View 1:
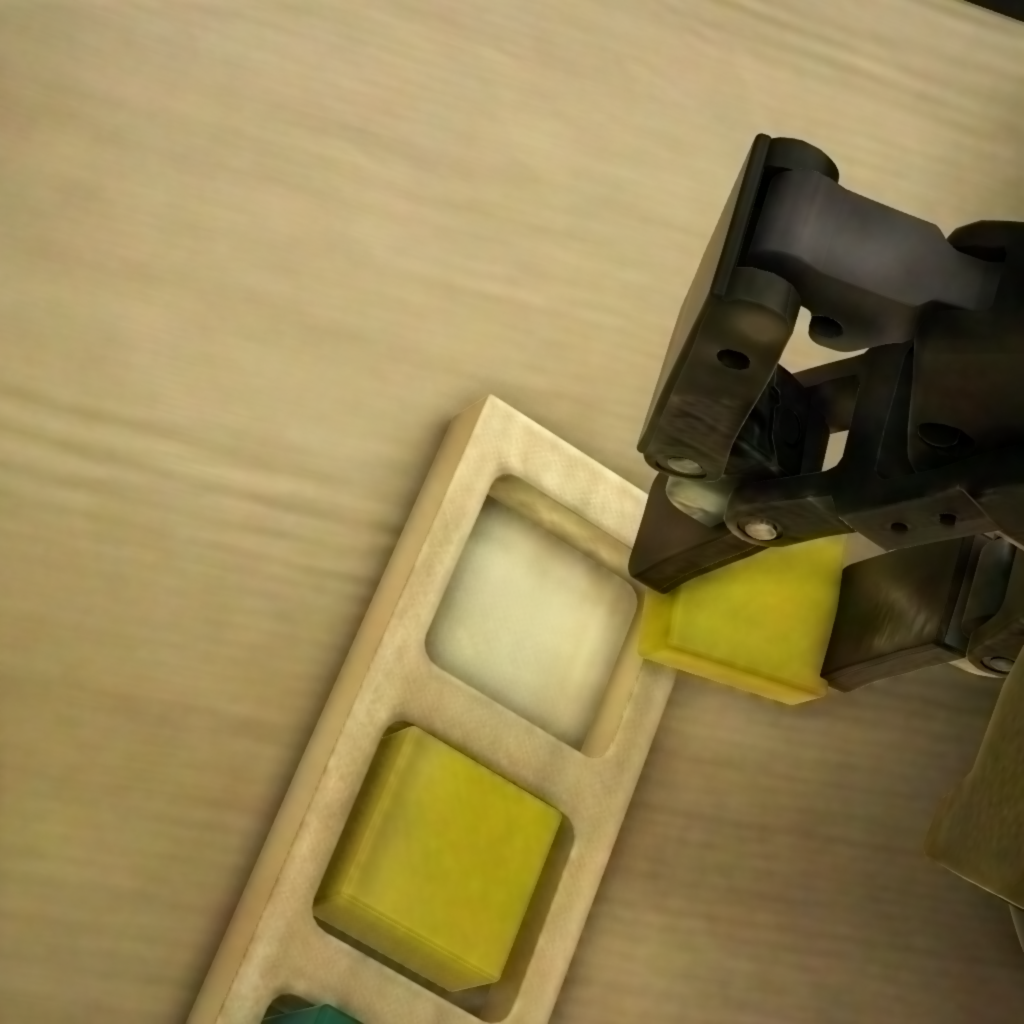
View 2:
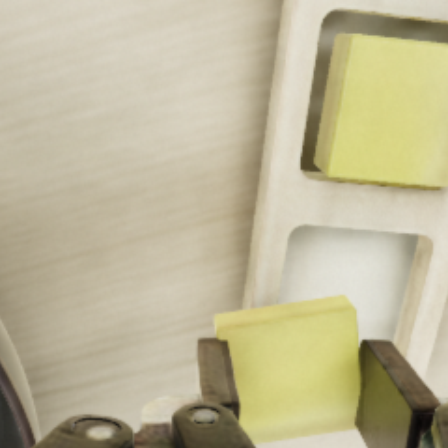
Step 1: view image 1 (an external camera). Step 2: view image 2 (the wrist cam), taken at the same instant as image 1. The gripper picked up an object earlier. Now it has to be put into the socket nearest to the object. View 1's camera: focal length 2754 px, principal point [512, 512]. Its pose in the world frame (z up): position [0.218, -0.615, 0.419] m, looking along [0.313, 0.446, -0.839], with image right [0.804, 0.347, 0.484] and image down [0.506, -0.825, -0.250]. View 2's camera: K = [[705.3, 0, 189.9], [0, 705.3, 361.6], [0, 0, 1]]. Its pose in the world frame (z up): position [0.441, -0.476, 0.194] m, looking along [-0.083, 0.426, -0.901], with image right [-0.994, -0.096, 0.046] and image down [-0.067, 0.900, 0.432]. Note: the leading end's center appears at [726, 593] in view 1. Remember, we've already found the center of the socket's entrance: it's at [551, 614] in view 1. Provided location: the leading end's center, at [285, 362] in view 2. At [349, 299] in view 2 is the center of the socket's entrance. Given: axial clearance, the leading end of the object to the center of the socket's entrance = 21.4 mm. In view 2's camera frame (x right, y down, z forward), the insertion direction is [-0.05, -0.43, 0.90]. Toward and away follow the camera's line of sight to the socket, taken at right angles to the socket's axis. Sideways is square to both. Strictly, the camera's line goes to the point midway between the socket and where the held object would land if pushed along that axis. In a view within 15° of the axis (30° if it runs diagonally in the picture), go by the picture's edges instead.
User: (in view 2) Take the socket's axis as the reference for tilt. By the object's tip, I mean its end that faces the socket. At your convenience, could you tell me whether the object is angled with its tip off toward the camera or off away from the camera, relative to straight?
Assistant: Away
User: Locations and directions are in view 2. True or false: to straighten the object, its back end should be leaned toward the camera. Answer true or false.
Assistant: false
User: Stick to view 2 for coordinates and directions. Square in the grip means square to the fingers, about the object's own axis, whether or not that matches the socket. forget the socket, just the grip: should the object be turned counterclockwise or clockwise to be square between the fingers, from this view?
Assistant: clockwise
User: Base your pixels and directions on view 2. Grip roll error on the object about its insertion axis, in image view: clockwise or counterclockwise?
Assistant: counterclockwise
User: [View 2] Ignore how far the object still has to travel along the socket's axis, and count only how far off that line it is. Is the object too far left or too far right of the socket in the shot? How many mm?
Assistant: Left, 22.2 mm
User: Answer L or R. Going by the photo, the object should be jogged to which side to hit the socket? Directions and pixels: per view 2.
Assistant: R
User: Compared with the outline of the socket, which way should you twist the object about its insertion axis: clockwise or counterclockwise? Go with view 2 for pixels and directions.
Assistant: Twist it clockwise.
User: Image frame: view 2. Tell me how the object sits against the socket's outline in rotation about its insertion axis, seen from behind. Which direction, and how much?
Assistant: Counterclockwise, 14 degrees
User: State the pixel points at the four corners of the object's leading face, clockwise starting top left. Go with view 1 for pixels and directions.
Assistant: [660, 479], [814, 534], [792, 707], [633, 656]
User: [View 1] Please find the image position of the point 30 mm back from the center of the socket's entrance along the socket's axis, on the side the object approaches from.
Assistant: [641, 574]
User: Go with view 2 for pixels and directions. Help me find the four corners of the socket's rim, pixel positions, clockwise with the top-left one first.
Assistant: [289, 223], [437, 235], [403, 368], [268, 359]
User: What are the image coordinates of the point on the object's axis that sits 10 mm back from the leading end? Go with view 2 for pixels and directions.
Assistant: [292, 379]
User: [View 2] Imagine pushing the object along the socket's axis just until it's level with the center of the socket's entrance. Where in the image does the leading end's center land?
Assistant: [272, 329]
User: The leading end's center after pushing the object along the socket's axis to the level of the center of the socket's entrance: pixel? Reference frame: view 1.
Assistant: [660, 620]
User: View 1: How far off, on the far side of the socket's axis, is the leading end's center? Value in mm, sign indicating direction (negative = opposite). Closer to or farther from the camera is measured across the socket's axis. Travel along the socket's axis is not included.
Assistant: 20.8
